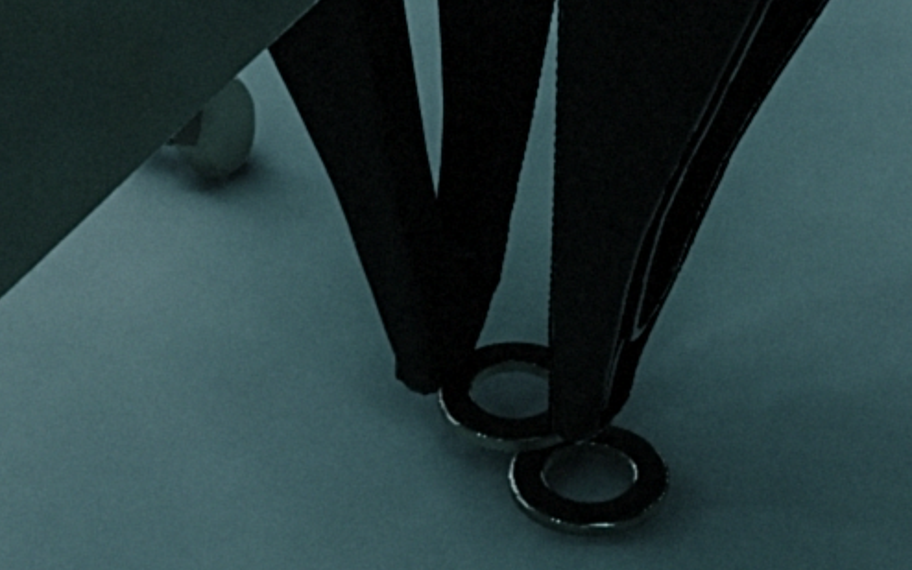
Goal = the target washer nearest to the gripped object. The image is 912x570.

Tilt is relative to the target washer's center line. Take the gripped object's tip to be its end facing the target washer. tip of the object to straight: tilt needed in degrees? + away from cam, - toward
-3°

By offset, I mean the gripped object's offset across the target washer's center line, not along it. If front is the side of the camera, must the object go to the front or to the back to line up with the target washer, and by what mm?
To the front, 10.2 mm.

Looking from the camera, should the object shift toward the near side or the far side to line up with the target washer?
Near side

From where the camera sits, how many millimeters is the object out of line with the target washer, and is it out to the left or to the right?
9.3 mm, to the left

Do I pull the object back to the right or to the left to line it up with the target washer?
right

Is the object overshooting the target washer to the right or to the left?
left
